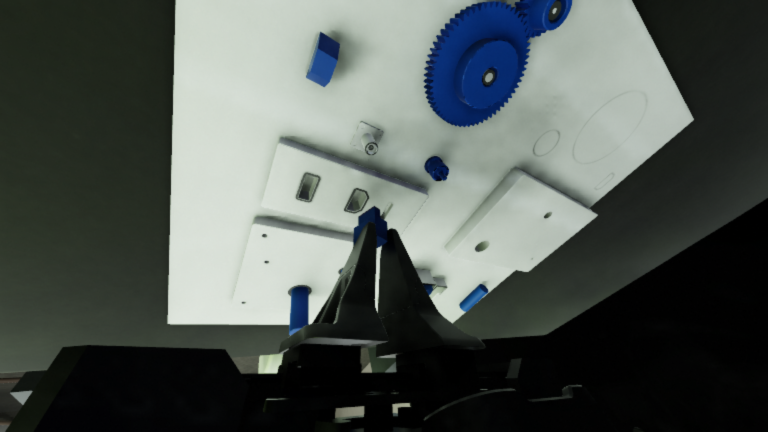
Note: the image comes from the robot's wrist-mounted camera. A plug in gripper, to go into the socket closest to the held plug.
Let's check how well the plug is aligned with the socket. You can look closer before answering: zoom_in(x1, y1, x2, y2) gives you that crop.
zoom_in(320, 160, 420, 260)
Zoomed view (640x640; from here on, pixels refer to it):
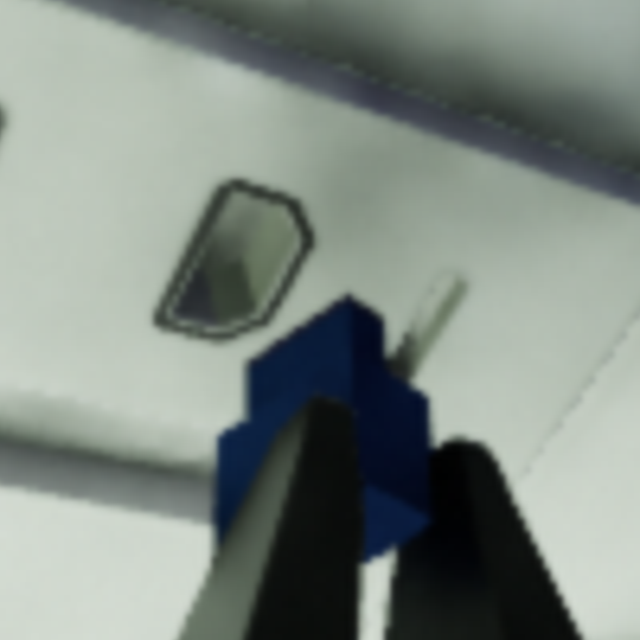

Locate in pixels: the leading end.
(320, 344)

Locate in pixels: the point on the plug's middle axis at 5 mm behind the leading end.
(321, 379)

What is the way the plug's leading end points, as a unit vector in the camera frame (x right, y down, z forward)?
[-0.05, -0.78, 0.62]

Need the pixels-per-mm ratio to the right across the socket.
8.5

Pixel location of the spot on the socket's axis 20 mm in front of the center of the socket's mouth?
(267, 375)

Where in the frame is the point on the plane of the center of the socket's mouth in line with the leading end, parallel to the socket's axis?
(297, 270)

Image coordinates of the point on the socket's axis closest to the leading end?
(258, 340)

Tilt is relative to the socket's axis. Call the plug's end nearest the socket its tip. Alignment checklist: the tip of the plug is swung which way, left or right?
right

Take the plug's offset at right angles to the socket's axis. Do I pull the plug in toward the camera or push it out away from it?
Pull it in toward the camera, 3.0 mm.

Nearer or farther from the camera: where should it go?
nearer

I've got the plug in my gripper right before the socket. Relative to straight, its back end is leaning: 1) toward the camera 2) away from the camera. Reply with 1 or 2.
2

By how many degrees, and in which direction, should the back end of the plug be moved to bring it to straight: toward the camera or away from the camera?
9°, toward the camera

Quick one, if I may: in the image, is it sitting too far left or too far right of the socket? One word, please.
right
